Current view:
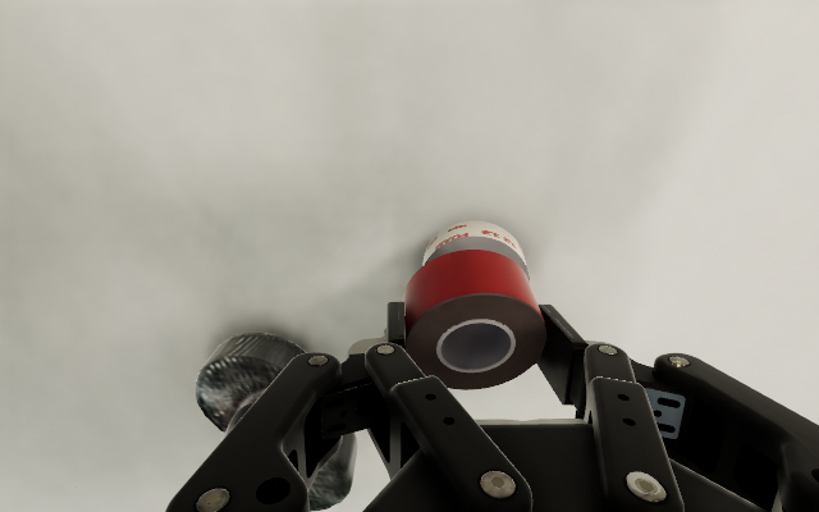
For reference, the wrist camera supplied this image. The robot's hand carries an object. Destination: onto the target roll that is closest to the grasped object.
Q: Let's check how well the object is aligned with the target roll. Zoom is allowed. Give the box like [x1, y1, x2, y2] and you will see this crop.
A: [330, 130, 570, 370]
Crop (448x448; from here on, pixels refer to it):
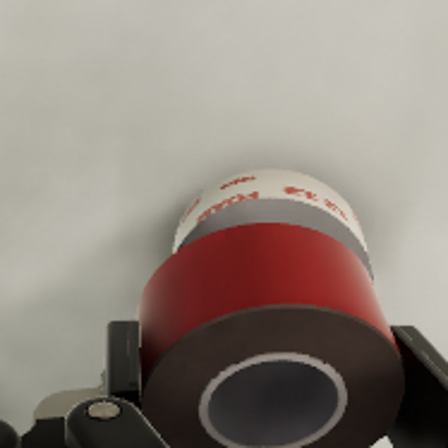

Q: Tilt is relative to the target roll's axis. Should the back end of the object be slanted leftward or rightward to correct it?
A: It should be slanted leftward.

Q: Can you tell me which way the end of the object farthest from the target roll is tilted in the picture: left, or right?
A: Right

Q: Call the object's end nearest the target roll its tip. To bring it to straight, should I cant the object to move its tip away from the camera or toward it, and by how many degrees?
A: Tip away from the camera, 10°

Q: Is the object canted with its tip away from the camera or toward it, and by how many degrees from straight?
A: Tip toward the camera, 10°

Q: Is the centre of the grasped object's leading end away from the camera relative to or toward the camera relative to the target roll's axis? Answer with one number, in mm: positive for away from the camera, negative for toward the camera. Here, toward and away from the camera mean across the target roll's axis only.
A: 3.5

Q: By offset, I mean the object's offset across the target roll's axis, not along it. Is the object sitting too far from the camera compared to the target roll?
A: Yes
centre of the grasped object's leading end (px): (255, 317)
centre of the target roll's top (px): (269, 289)
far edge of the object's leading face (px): (256, 398)
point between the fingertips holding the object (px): (258, 356)
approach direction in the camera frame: [0.11, -0.46, 0.88]
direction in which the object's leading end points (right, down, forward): [-0.04, -0.60, 0.80]
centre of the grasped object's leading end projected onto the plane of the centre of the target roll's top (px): (255, 302)
